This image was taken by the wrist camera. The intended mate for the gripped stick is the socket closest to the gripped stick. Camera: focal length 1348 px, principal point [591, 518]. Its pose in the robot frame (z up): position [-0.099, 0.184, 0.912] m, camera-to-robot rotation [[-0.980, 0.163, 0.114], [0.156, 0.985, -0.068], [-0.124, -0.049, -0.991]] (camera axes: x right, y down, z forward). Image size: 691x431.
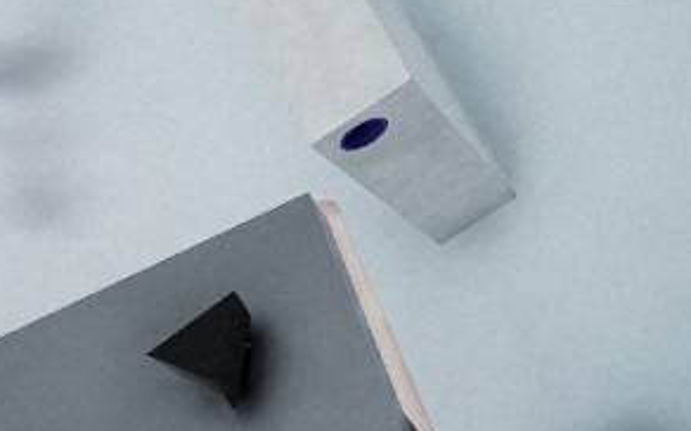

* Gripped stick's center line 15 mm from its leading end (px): [364, 312]
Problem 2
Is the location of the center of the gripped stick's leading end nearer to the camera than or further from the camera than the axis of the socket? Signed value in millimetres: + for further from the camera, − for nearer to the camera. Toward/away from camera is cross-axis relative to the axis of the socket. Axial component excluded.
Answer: +0.9
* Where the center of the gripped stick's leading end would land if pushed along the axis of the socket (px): [300, 172]
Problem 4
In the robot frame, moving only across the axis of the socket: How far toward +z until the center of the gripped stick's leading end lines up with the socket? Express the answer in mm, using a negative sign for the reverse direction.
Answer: -0.2
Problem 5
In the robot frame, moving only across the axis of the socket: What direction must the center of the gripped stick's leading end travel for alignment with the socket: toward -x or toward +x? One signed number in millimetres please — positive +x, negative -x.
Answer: -8.5
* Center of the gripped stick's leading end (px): [320, 207]
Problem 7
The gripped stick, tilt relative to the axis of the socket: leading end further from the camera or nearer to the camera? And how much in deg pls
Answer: 6° further
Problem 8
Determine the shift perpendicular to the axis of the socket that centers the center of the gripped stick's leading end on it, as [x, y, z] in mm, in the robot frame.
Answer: [-8.5, -3.2, -0.2]
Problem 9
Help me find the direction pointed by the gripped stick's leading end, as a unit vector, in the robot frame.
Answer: [0.27, -0.96, -0.12]
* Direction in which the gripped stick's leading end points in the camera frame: [-0.40, -0.89, 0.21]
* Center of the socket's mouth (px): [364, 134]
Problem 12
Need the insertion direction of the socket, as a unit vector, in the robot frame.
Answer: [0.35, -0.94, 0.00]
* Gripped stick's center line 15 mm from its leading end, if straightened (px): [378, 311]
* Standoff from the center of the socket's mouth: 5.1 mm
